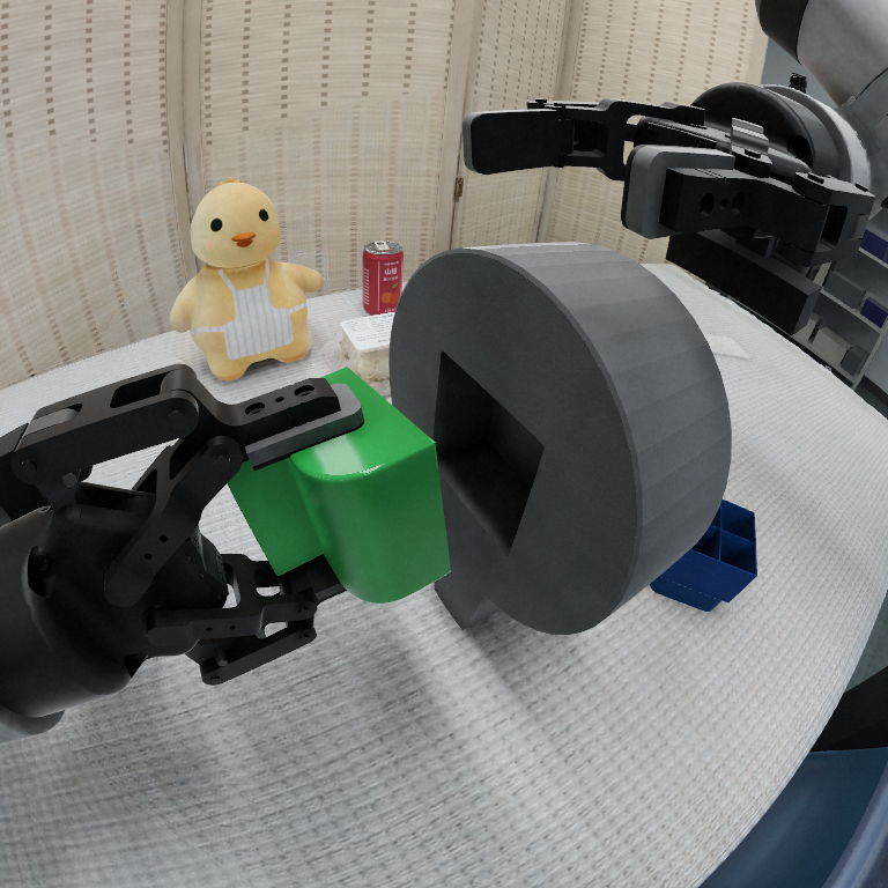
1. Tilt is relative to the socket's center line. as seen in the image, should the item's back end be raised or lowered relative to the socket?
it should be raised.

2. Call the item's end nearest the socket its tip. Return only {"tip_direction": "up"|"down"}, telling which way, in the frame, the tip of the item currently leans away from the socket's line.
{"tip_direction": "up"}

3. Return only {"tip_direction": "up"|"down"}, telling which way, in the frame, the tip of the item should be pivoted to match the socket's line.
{"tip_direction": "down"}

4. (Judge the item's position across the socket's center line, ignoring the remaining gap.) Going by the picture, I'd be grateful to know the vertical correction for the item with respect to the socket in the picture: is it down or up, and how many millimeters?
Down, 6.1 mm

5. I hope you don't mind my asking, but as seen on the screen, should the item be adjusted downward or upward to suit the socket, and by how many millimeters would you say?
Downward, 6.1 mm

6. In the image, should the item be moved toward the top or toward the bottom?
Bottom

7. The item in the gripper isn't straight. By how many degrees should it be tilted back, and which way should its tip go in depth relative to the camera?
2°, tip away from the camera
